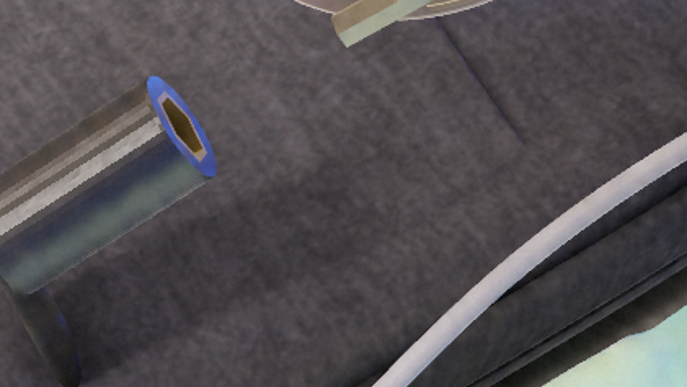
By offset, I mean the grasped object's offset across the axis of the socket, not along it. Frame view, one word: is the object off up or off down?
down
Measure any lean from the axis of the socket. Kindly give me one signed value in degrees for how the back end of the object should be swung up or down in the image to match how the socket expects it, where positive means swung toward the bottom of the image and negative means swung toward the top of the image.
-4°
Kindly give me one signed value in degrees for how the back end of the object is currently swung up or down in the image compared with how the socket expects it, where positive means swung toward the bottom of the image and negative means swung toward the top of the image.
+4°
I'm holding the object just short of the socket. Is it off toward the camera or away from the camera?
It's off away from the camera.
